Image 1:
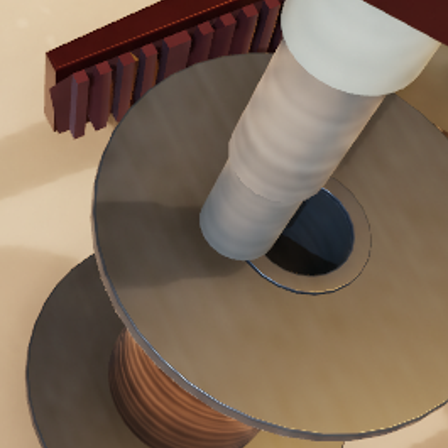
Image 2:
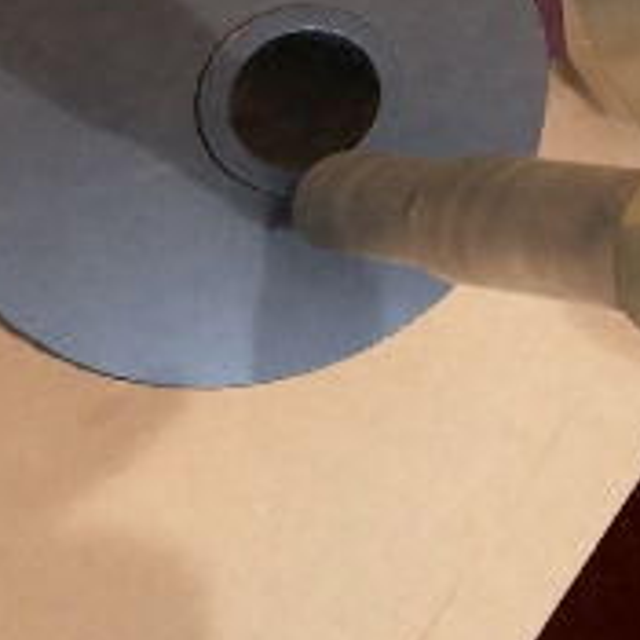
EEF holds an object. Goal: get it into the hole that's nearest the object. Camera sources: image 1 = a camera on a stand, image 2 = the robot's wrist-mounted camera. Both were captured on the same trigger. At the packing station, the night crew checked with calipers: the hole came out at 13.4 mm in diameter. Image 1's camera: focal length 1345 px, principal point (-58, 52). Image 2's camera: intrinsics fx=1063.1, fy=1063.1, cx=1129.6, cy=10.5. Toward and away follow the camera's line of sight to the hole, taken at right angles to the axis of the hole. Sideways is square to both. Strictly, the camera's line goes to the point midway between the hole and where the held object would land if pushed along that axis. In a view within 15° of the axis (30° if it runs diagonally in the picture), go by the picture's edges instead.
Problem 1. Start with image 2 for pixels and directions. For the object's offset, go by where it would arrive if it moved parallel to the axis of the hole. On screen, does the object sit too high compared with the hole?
No
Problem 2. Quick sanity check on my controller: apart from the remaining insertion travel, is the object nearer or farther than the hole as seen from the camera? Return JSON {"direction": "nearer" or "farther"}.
{"direction": "farther"}
